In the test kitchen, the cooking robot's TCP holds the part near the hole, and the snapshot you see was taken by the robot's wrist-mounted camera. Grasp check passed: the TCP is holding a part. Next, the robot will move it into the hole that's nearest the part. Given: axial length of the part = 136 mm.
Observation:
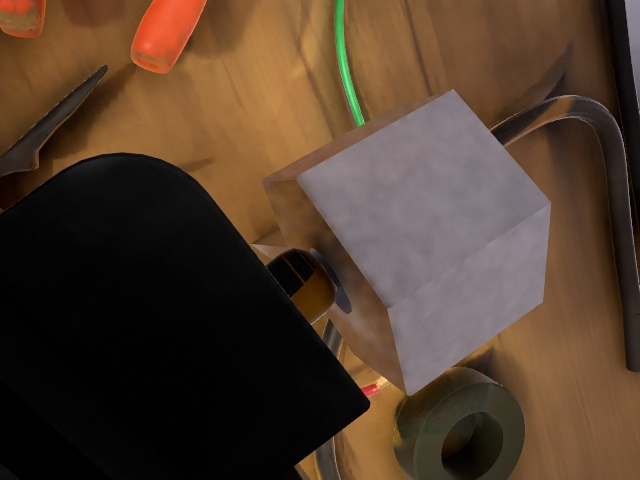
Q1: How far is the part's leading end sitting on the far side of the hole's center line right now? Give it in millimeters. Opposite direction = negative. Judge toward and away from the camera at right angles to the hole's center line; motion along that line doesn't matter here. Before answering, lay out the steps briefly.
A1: Leading end at (324, 267), hole at (329, 281)
Gap along the axis ≈ 0.6 mm
Pushed straight in, it lands at (326, 266)
Its miss has a component of 5.1 px nearer to the camera
Scale that way ≈ 1.02 px/mm
Offset = 5.1 / 1.02 = 5.0 mm
Answer: -5.0
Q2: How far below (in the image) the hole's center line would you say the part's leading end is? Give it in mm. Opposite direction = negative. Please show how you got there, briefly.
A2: Leading end at (324, 267), hole at (329, 281)
Gap along the axis ≈ 0.6 mm
Pushed straight in, it lands at (326, 266)
Its miss has a component of 14.9 px toward the top of the picture
Scale that way ≈ 4.67 px/mm
Offset = 14.9 / 4.67 = 3.2 mm
Answer: -3.2
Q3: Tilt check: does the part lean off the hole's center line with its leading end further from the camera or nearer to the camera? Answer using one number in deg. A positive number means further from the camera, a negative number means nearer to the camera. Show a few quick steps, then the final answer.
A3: If it were straight, the part would be seen about 77° from end-on
It's seen about 85° from end-on
Its tail end leans 85 - 77 = 8° further from the camera, so its leading end points nearer to the camera
Answer: -8
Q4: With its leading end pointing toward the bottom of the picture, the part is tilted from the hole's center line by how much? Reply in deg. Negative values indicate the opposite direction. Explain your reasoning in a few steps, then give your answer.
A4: Leading end at (324, 267)
10 mm back along its center line: (286, 297)
If it were straight, that would be at (283, 292)
The difference has a component of 5.8 px toward the bottom of the picture
At about 4.84 px/mm, that's 5.8 / 4.84 = 1.2 mm
Its tail end leans asin(1.2 / 10) = 7° that way, so its leading end points toward the top of the picture
Answer: -7
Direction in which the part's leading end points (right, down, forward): [0.78, -0.61, 0.11]
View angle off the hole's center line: 78°
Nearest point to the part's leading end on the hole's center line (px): (327, 282)
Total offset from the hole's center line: 5.9 mm
